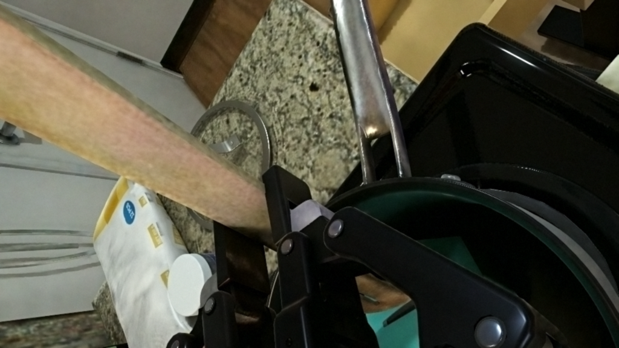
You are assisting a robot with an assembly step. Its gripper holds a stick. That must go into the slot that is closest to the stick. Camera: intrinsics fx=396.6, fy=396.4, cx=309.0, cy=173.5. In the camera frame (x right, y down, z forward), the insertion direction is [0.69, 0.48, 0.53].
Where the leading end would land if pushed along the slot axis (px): [417, 299]
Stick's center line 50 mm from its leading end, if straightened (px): [361, 267]
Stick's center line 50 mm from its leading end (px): [367, 271]
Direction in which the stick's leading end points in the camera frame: [0.64, 0.45, 0.62]

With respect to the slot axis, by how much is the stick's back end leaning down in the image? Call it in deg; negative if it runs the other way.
1

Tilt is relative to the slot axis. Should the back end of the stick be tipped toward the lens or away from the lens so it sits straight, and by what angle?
Away from the lens, 6°

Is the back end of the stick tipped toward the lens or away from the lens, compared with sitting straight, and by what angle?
Toward the lens, 6°
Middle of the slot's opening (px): [420, 300]
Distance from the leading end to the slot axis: 1.7 mm
